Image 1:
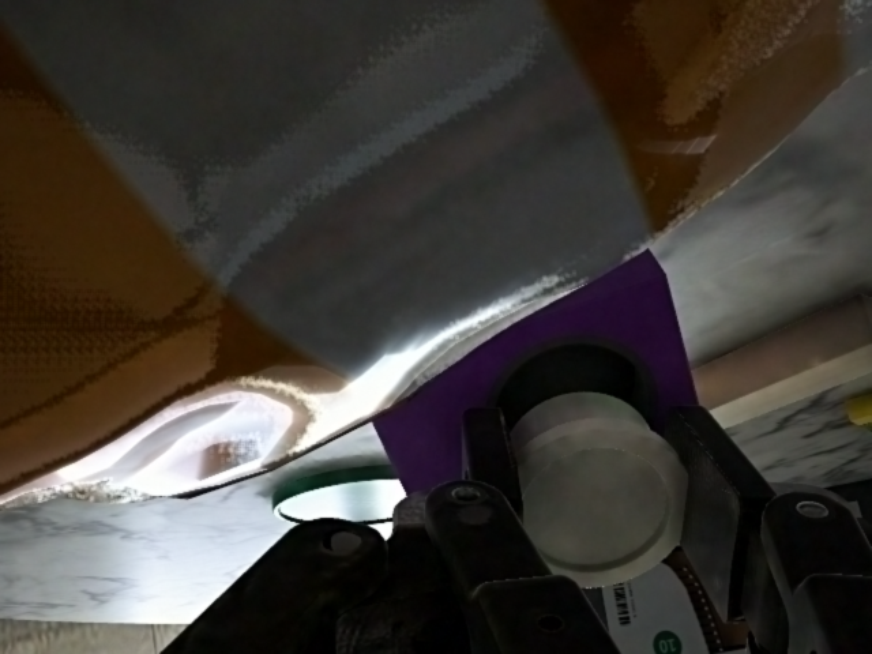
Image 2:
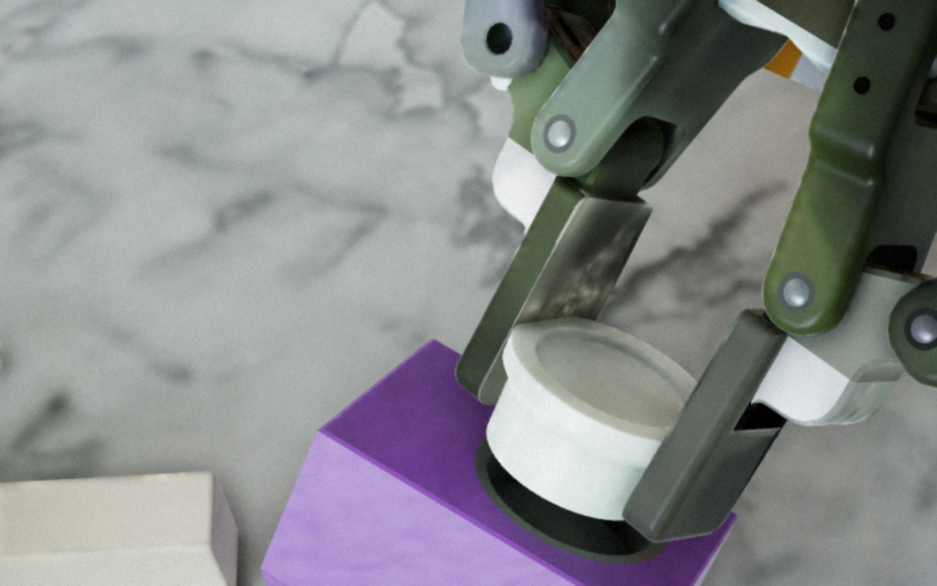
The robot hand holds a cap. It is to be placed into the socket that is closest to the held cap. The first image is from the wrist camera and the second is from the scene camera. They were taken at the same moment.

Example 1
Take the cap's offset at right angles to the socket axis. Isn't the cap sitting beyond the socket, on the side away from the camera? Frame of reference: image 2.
No
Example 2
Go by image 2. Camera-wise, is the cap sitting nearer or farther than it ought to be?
nearer
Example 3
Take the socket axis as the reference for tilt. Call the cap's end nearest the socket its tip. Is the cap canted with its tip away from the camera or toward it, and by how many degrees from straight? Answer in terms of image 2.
Tip toward the camera, 2°
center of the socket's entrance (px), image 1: x=572, y=411
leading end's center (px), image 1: x=578, y=457
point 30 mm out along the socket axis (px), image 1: x=606, y=511
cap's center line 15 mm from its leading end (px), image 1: x=593, y=505
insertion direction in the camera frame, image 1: [-0.05, -0.46, 0.88]
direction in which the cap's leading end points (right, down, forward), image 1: [-0.03, -0.44, 0.90]
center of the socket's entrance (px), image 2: x=573, y=493
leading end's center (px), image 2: x=571, y=463
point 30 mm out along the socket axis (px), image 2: x=648, y=341
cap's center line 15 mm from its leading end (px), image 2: x=609, y=385
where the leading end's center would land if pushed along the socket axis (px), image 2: x=552, y=500
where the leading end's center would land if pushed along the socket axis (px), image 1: x=570, y=434
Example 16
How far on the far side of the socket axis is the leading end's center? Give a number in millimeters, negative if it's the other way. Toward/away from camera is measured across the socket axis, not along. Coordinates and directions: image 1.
5
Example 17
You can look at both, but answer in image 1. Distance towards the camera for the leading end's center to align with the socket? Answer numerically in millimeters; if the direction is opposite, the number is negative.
5
